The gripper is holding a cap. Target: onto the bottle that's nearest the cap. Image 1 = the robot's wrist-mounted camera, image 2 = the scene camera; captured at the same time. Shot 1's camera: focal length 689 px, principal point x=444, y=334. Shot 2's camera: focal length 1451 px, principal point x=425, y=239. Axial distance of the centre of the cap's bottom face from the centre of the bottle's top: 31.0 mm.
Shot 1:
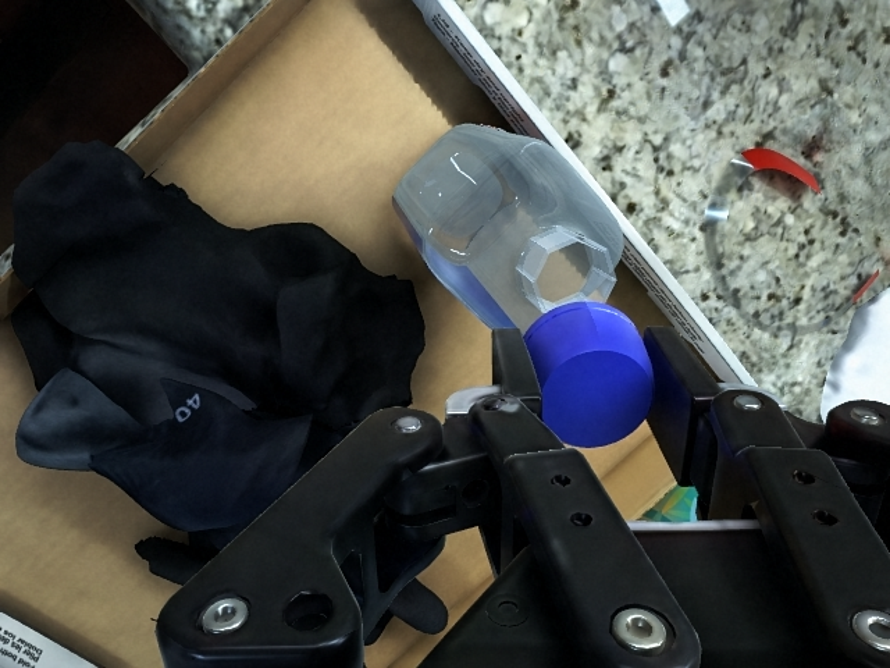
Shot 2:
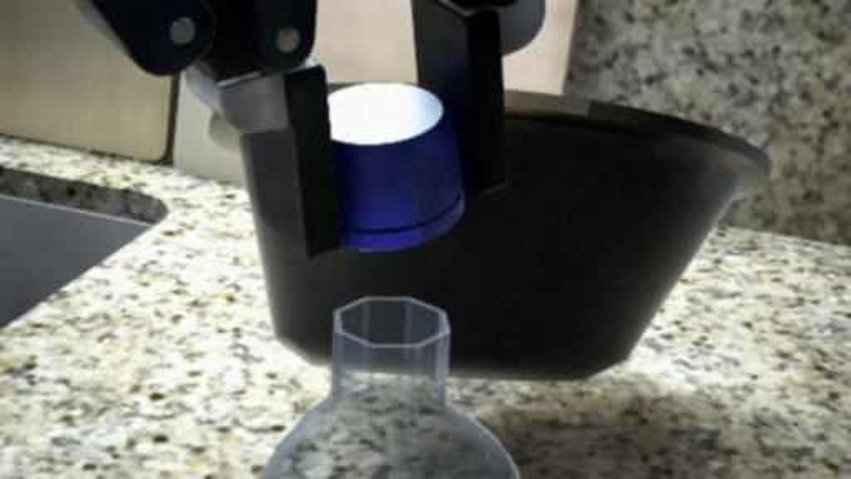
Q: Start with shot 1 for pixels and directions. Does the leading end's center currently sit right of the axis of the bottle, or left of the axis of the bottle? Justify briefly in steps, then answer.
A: Leading end at x=578, y=357, bottle at x=574, y=280
Gap along the axis ≈ 31.0 mm
Pushed straight on, it lands at x=541, y=321
Its miss has a component of 31.2 px left
Scale that way ≈ 3.29 px/mm
Offset = 31.2 / 3.29 = 9.5 mm
So: left

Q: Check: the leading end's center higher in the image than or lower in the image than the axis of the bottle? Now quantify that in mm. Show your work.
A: Leading end at x=578, y=357, bottle at x=574, y=280
Gap along the axis ≈ 31.0 mm
Pushed straight on, it lands at x=541, y=321
Its miss has a component of 39.3 px down in the image
Scale that way ≈ 3.3 px/mm
Offset = 39.3 / 3.3 = 11.9 mm
So: lower, 11.9 mm

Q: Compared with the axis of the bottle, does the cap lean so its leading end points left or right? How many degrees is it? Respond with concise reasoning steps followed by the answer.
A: Leading end at x=578, y=357
20 mm back along its center line: x=594, y=397
If it were straight, that would be at x=609, y=389
The difference has a component of 13.4 px left
At about 4.22 px/mm, that's 13.4 / 4.22 = 3.2 mm
Its rear end leans asin(3.2 / 20) = 9° that way, so its leading end points right
So: right, 9 deg

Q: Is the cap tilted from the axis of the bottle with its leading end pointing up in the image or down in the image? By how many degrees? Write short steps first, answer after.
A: Leading end at x=578, y=357
20 mm back along its center line: x=594, y=397
If it were straight, that would be at x=609, y=389
The difference has a component of 7.7 px down in the image
At about 4.1 px/mm, that's 7.7 / 4.1 = 1.9 mm
Its rear end leans asin(1.9 / 20) = 5° that way, so its leading end points up in the image
So: up, 5 deg
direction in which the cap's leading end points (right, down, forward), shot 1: [-0.01, -0.41, 0.91]
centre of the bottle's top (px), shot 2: x=391, y=321
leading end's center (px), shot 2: x=383, y=211
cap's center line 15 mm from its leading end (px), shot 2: x=379, y=143
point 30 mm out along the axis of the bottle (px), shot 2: x=397, y=189
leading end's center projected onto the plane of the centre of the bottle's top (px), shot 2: x=377, y=353

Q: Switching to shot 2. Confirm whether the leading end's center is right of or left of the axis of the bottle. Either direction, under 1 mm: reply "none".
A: left

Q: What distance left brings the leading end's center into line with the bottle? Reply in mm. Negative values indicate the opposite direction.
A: -2.5
